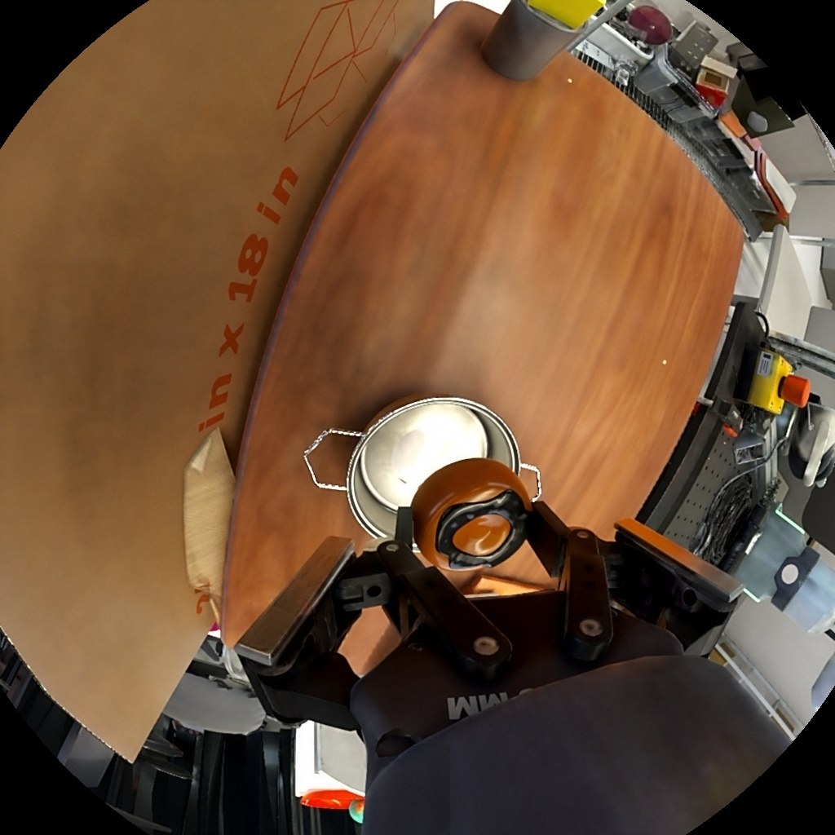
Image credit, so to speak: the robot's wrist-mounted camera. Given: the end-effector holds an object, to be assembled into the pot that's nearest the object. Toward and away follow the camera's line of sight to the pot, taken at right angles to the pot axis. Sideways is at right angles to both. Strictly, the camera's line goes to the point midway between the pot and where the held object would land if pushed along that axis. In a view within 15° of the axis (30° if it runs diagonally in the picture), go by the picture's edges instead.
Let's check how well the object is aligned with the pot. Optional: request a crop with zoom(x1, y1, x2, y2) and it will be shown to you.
zoom(310, 370, 620, 680)
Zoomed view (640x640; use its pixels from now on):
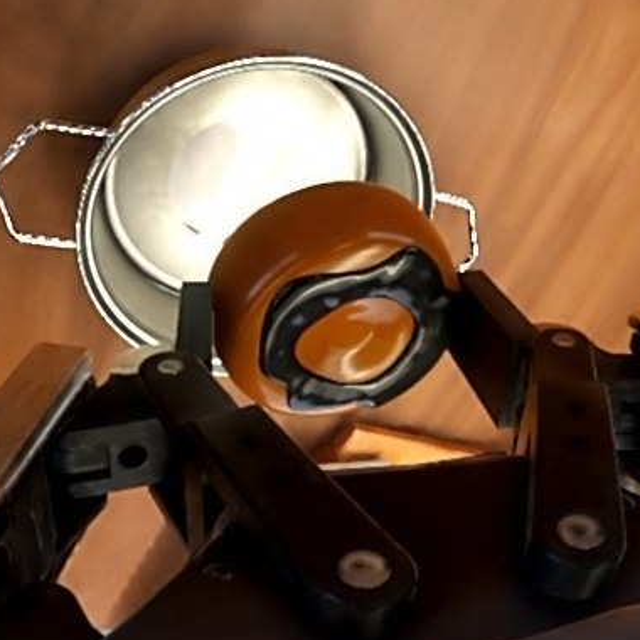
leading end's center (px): (319, 275)
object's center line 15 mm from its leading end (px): (337, 313)
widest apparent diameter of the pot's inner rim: 359 px
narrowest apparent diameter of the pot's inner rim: 299 px
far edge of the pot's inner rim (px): (321, 353)
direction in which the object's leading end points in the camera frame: [-0.18, -0.40, 0.90]
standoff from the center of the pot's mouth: 15.7 mm
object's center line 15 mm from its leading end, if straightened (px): (337, 310)
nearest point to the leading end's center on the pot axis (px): (277, 268)
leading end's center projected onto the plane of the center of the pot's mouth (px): (302, 243)
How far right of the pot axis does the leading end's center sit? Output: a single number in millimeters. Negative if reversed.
8.6
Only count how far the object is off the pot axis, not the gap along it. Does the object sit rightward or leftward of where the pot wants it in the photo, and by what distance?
Rightward, 8.6 mm
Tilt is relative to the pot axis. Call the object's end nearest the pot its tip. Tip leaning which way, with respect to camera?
Toward the camera.
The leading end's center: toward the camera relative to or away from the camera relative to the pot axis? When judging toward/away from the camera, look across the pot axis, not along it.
away
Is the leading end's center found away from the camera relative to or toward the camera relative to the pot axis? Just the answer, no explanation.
away
